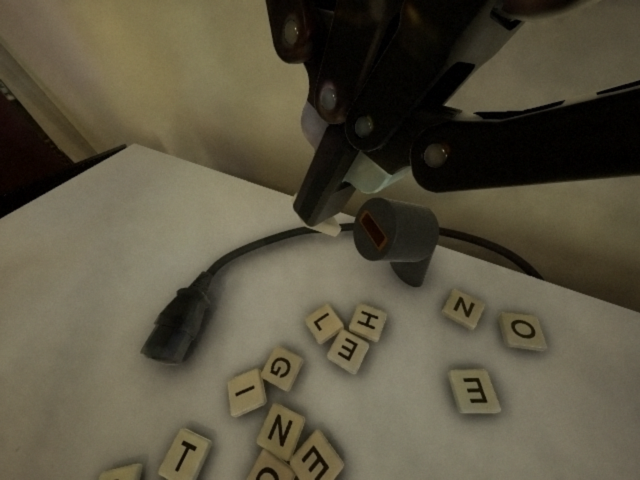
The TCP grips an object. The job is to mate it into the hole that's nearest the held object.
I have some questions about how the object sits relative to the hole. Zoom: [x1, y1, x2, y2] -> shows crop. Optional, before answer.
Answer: [300, 160, 440, 300]
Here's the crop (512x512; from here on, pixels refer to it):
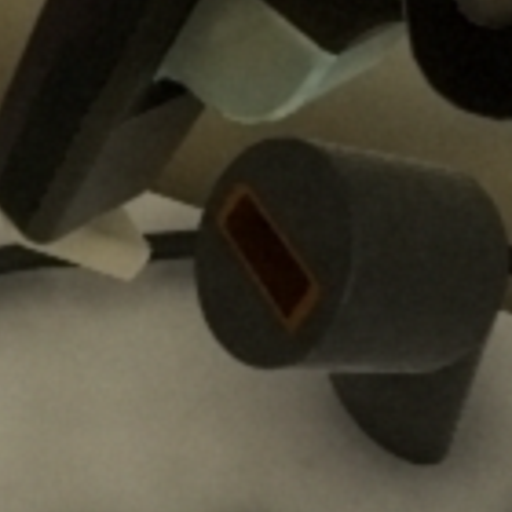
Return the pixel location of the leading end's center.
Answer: (116, 220)
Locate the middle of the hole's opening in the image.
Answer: (265, 252)
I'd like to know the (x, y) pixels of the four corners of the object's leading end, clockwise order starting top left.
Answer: (100, 162), (158, 255), (134, 284), (79, 189)
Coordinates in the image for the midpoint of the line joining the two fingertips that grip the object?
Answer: (65, 185)
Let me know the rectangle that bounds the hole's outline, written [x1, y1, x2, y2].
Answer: [223, 189, 313, 320]
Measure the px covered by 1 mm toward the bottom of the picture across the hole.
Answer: 6.5
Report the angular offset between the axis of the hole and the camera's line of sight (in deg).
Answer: 48°
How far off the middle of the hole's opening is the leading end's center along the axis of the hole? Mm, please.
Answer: 33.3 mm
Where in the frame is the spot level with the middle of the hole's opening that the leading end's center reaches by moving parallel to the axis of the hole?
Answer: (307, 241)
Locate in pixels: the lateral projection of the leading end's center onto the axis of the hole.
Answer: (80, 234)
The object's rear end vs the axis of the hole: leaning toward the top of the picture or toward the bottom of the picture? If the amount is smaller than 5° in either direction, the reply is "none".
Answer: Up
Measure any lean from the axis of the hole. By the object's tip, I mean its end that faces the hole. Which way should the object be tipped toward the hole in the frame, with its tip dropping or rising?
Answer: rising
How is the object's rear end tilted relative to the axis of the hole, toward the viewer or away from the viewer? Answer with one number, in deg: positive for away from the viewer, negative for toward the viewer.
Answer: -9
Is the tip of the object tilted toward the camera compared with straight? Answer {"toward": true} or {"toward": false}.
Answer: {"toward": false}
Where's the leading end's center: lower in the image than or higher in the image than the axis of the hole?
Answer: Higher
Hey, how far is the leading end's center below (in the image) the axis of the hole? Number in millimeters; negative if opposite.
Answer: -2.3
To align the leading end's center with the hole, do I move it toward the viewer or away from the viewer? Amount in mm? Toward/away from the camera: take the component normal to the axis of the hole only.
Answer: Away, 8.7 mm
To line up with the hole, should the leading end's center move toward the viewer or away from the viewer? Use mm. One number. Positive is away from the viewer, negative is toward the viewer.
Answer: 8.7
